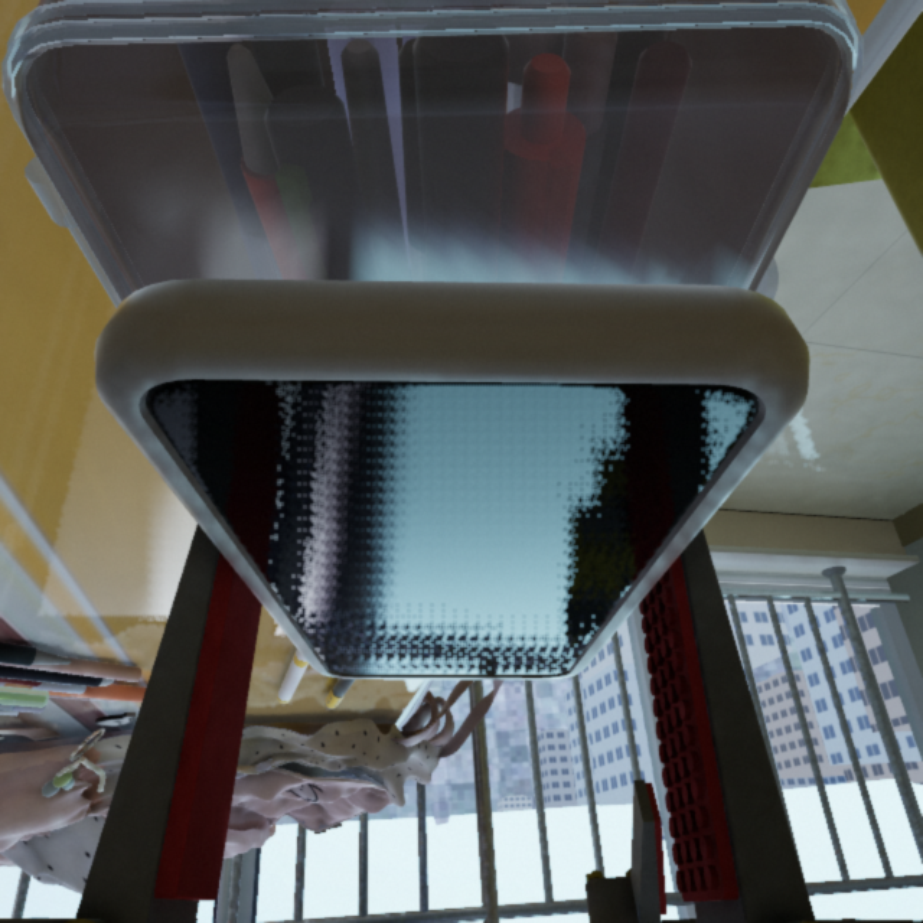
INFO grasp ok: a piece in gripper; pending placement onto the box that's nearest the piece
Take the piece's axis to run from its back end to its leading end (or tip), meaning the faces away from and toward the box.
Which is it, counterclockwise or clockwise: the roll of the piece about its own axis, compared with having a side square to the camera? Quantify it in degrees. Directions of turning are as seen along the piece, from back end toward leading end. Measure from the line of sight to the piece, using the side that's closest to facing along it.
0°
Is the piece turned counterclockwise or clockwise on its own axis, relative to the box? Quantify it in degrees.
clockwise, 1°
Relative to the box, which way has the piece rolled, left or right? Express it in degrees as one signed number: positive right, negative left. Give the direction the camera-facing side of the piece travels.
1
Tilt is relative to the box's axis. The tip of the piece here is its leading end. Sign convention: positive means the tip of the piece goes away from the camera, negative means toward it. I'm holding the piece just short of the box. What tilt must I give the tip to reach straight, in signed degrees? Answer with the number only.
2
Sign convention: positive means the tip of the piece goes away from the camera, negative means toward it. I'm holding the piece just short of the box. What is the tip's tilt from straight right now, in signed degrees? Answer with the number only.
-2
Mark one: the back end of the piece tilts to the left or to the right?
left
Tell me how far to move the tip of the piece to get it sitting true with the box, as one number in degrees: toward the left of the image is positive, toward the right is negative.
3°
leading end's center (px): (451, 547)
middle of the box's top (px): (450, 522)
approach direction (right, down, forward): [-0.06, -0.87, 0.49]
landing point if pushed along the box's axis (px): (449, 522)
